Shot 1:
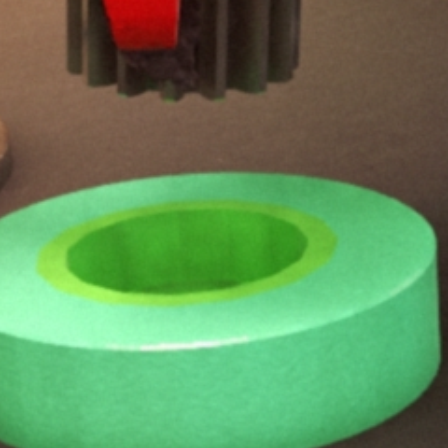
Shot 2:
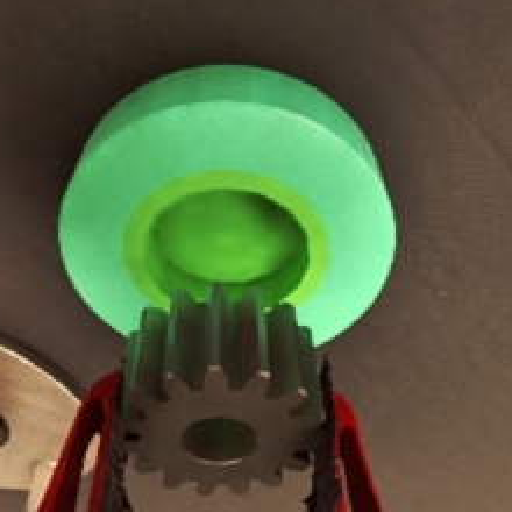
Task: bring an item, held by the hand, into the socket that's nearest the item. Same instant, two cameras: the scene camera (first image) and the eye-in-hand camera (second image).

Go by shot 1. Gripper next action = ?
Swing the item's back end 5° to the left and 2° away from the viewer, pivoting on its leading end. Shift the item 2.0 mm to the left. Then push it straight in.
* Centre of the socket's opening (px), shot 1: (185, 249)
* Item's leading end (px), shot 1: (181, 66)
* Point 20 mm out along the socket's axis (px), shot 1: (177, 148)
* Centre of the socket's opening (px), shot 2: (225, 258)
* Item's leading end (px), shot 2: (220, 353)
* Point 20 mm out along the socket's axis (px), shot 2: (223, 310)
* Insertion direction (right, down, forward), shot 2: [0.08, -0.62, 0.78]
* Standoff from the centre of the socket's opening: 35.7 mm
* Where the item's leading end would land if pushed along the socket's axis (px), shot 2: (225, 252)
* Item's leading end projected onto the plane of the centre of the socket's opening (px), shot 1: (196, 248)

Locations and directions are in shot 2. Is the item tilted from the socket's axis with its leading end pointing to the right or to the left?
Left

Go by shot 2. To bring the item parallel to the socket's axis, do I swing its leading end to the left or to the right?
Right

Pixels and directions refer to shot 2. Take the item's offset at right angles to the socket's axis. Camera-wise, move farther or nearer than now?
Farther

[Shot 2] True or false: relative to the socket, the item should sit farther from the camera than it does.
True
